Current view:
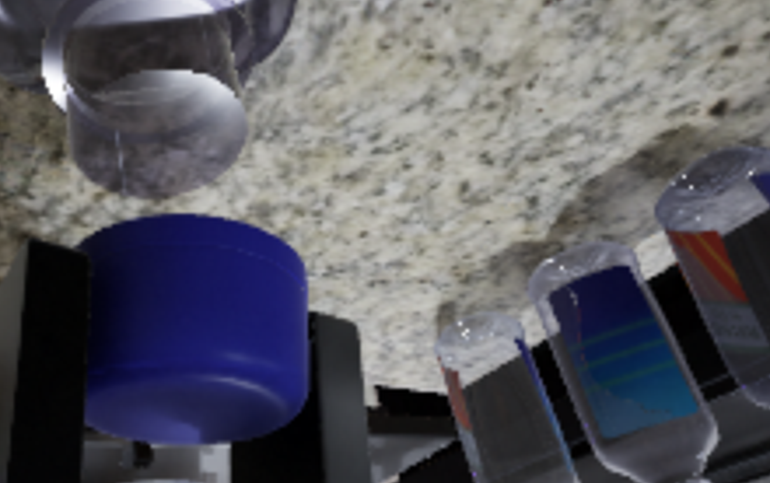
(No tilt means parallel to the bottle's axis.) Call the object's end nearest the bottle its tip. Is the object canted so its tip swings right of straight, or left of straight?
Right

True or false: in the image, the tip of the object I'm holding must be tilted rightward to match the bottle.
False

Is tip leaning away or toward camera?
toward
